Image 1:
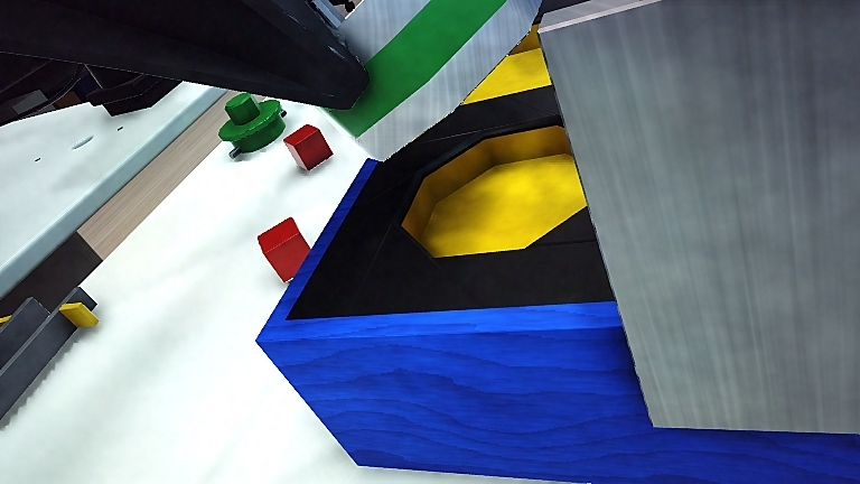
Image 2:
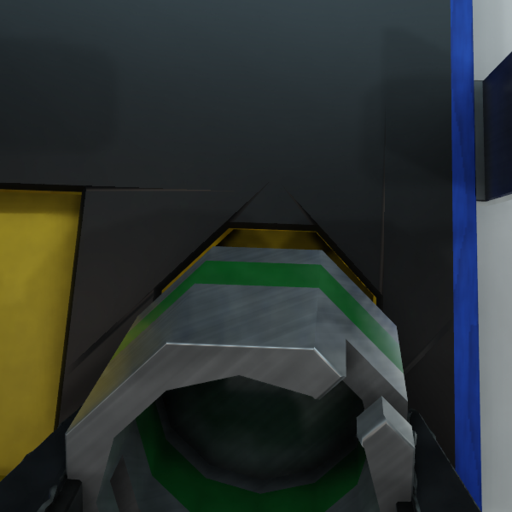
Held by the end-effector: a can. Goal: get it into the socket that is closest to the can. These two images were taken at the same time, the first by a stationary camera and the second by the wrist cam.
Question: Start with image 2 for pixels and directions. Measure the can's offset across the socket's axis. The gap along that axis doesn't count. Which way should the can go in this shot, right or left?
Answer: It should go left.
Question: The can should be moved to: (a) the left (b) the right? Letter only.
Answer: a
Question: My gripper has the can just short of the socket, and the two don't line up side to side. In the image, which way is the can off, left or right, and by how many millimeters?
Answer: Right, 2.0 mm
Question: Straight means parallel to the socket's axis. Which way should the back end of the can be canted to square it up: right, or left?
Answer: It should be canted right.
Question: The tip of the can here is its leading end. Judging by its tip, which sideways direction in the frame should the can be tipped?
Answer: Left
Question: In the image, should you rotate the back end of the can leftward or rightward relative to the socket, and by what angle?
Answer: Rightward, 2°
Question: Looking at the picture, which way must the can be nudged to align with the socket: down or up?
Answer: Up
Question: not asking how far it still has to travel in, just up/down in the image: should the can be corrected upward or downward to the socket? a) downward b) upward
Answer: b
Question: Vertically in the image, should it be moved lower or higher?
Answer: Higher
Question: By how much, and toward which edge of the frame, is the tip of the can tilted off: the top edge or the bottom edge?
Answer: 22° toward the top edge
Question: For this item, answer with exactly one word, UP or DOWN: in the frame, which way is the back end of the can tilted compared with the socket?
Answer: DOWN
